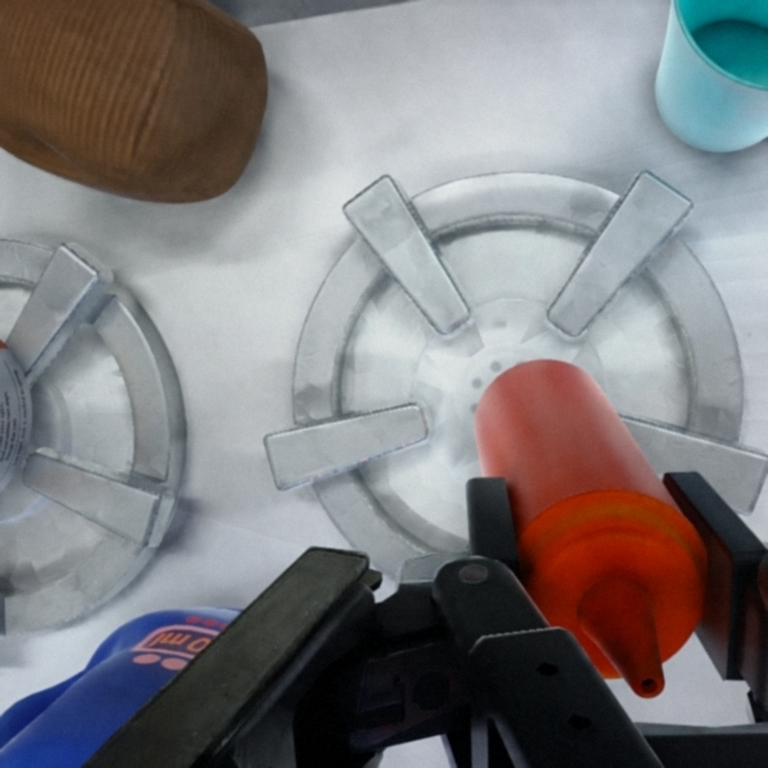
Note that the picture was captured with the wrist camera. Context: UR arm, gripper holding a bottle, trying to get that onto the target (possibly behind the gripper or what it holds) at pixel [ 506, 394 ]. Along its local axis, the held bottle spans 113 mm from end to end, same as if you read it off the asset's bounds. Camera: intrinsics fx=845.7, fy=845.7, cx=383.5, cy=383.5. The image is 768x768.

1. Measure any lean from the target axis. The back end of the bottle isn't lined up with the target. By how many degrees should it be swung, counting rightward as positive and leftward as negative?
-7°

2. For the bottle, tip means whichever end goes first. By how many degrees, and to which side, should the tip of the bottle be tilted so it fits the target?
7° to the right

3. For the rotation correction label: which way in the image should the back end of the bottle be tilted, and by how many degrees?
Left, 7°

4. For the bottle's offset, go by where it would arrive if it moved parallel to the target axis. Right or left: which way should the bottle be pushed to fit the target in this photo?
It should be pushed to the left.

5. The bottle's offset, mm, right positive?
10 mm

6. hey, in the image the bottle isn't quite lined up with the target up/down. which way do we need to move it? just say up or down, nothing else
up

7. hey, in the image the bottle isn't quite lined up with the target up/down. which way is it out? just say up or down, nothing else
down

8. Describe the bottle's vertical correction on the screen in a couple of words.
Move it up

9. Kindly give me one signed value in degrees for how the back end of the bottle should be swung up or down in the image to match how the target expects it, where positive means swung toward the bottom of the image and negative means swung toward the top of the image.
-16°

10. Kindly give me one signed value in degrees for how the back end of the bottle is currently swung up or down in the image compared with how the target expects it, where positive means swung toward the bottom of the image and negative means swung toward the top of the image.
+16°
